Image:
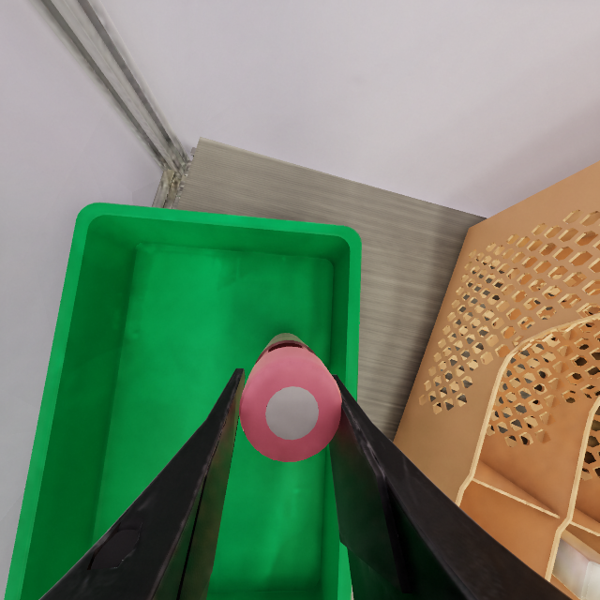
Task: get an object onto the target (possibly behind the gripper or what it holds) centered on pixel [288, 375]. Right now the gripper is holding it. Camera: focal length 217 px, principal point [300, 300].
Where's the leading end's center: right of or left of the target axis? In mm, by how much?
0 mm
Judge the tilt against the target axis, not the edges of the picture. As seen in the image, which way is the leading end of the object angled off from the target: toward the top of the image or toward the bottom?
top
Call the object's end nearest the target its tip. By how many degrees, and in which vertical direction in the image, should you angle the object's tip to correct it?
6° down
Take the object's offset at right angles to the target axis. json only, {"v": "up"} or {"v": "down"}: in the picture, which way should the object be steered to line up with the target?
{"v": "up"}
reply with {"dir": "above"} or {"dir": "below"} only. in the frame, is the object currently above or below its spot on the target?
{"dir": "below"}
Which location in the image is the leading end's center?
[289, 388]
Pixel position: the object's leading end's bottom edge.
[289, 431]
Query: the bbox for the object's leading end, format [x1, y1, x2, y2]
[246, 346, 330, 430]
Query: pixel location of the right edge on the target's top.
[322, 374]
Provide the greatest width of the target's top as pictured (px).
72 px
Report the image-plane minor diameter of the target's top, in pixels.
68 px
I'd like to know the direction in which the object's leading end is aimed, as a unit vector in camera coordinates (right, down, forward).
[-0.10, 0.01, 1.00]
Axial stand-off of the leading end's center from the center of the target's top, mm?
Hard to tell from nearly end-on: roughly 4 to 19 mm. A look from the side would settle it.
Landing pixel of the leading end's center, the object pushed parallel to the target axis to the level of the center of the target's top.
[288, 381]
